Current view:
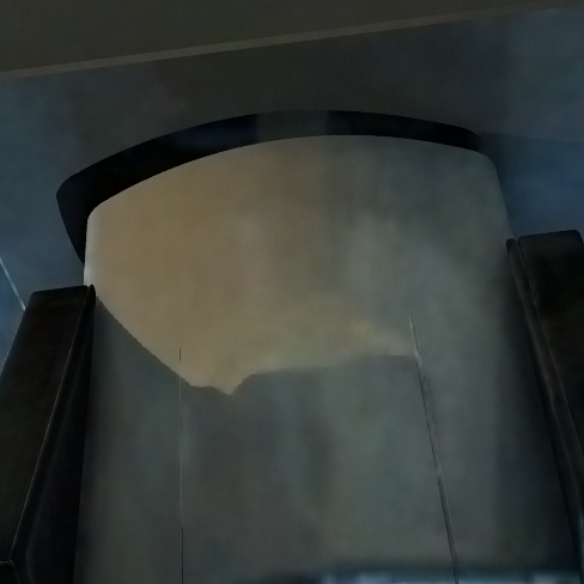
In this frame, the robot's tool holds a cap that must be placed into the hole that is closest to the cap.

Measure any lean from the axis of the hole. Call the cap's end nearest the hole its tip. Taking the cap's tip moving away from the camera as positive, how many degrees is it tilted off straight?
3.9°
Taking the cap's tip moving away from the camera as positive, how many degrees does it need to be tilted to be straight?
-3.9°
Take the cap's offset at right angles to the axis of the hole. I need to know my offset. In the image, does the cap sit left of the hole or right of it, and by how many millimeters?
Right of it, 2 mm
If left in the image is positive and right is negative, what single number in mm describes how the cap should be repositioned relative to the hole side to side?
+2 mm
